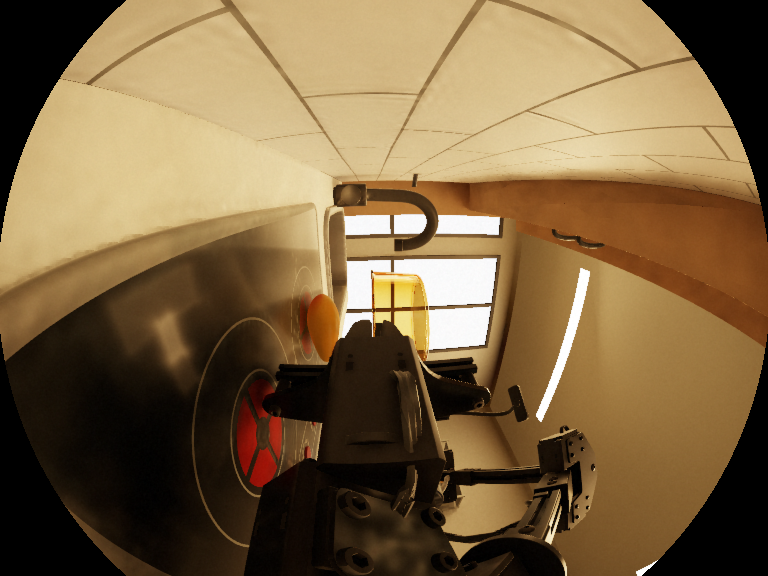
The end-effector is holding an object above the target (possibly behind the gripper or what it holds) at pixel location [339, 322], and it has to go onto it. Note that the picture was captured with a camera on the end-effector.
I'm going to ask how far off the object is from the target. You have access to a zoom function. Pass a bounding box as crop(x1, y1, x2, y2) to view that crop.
crop(270, 230, 450, 410)
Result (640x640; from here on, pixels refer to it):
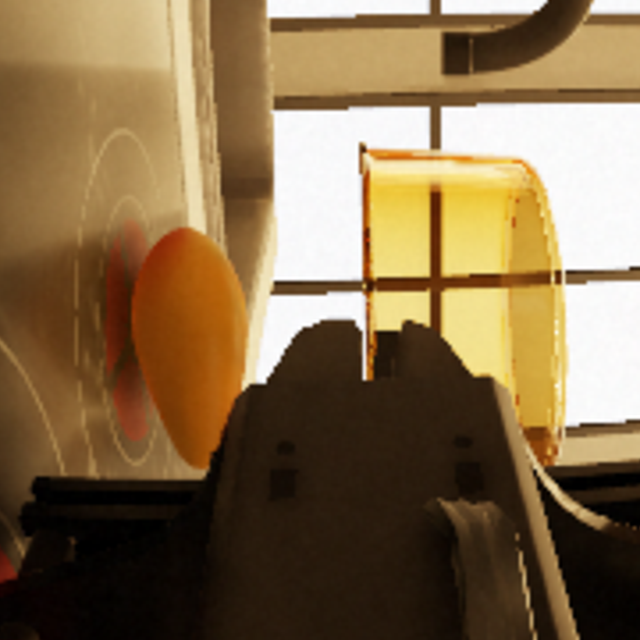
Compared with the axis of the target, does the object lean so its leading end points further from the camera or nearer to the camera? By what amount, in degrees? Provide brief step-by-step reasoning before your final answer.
If it were straight, the object would be seen about 90° from end-on
It's seen about 90° from end-on
Its rear end leans 90 - 90 = 0°
Answer: 0°
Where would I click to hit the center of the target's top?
[245, 328]
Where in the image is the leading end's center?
[364, 332]
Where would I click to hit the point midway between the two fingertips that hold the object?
[369, 366]
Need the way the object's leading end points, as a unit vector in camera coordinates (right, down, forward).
[-1.00, 0.03, -0.05]
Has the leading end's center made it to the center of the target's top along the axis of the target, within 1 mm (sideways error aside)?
No
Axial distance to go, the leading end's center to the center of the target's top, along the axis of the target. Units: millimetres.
26.5 mm
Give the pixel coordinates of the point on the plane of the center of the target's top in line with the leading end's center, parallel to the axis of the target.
[247, 336]
